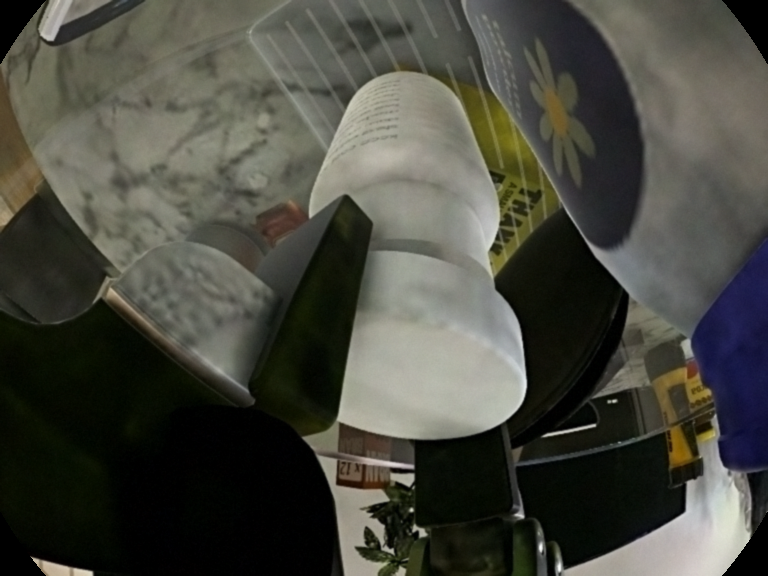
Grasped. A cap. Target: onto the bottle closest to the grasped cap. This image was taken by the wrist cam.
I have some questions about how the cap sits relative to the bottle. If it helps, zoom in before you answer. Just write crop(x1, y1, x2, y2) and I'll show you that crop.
crop(210, 90, 600, 480)
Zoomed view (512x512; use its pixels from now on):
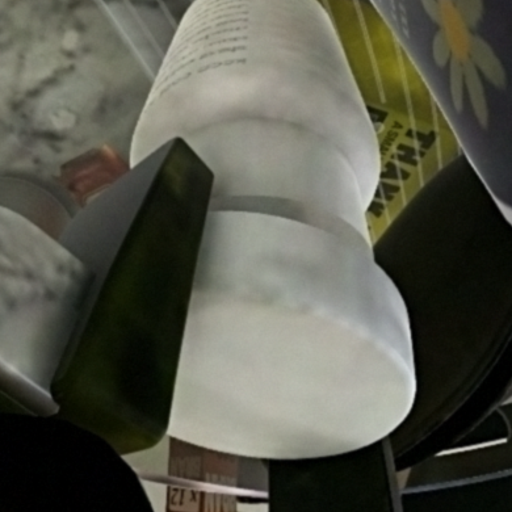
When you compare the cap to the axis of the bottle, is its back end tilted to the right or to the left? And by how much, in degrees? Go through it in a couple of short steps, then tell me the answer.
Leading end at (250, 335)
10 mm back along its center line: (237, 394)
If it were straight, that would be at (247, 400)
The difference has a component of 9.9 px to the left
At about 7.26 px/mm, that's 9.9 / 7.26 = 1.4 mm
Its back end leans asin(1.4 / 10) = 8° that way, so its leading end points to the right
Final answer: left, 8 degrees
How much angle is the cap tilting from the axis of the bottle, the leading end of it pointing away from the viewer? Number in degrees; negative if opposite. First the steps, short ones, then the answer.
Leading end at (250, 335)
10 mm back along its center line: (237, 394)
If it were straight, that would be at (247, 400)
The difference has a component of 3.5 px toward the viewer
At about 1.95 px/mm, that's 3.5 / 1.95 = 1.8 mm
Its back end leans asin(1.8 / 10) = 10° that way, so its leading end points away from the viewer
Final answer: 10
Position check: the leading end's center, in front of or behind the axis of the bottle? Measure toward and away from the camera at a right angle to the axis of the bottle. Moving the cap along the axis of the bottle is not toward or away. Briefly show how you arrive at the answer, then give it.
Leading end at (250, 335), bottle at (253, 281)
Gap along the axis ≈ 11.0 mm
Pushed straight on, it lands at (252, 274)
Its miss has a component of 6.3 px toward the viewer
Scale that way ≈ 3.27 px/mm
Offset = 6.3 / 3.27 = 1.9 mm
Final answer: in front
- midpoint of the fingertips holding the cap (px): (248, 300)
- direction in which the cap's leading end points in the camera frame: [0.20, -0.69, 0.70]
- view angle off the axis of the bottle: 58 degrees
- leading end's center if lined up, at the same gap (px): (251, 341)
